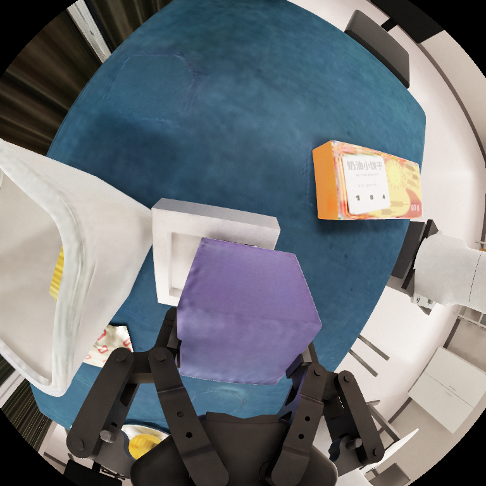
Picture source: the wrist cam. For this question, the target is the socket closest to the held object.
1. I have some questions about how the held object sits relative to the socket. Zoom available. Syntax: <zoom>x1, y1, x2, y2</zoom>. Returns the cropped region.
<zoom>110, 180, 400, 470</zoom>
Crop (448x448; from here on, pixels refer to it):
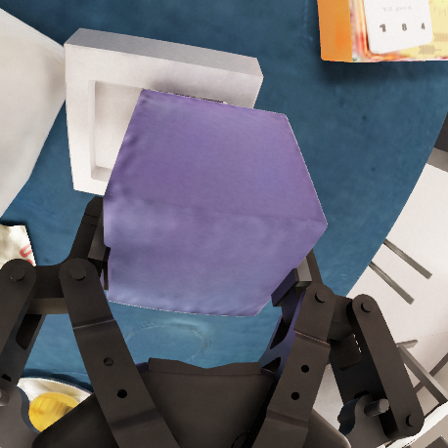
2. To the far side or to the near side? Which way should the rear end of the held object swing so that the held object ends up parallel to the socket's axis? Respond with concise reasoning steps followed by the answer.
If it were straight, the held object would be seen about 43° from end-on
It's seen about 39° from end-on
Its rear end leans 43 - 39 = 4° to the near side, so its leading end points to the far side
Answer: far side
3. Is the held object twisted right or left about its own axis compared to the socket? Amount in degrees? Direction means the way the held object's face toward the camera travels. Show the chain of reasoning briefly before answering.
Across its leading end, its midline runs from (135, 147) to (264, 169)
Matched to the socket, that would run from (135, 148) to (264, 168)
So it's rolled about 1° right
Answer: right, 1 degree
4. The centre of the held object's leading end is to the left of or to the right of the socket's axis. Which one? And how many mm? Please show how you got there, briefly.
Leading end at (201, 159), socket at (150, 146)
Gap along the axis ≈ 11.3 mm
Pushed straight in, it lands at (201, 145)
Its miss has a component of 51.0 px right
Scale that way ≈ 1.81 px/mm
Offset = 51.0 / 1.81 = 28.2 mm
Answer: right, 28.2 mm
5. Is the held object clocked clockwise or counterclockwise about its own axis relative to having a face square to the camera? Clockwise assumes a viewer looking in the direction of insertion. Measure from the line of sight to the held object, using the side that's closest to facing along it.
clockwise
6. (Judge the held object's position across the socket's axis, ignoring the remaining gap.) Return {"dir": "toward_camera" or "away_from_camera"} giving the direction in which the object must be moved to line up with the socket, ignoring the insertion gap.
{"dir": "away_from_camera"}
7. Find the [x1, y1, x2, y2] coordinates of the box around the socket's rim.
[88, 78, 228, 196]
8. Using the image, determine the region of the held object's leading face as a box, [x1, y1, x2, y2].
[131, 86, 286, 212]
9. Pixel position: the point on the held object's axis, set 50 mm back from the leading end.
(200, 236)
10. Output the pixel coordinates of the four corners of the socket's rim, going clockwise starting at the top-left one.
(88, 78), (228, 102), (200, 196), (91, 178)
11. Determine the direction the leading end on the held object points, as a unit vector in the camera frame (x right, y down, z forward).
[0.00, -0.47, 0.88]
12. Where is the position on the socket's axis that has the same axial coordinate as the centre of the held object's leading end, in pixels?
(147, 160)
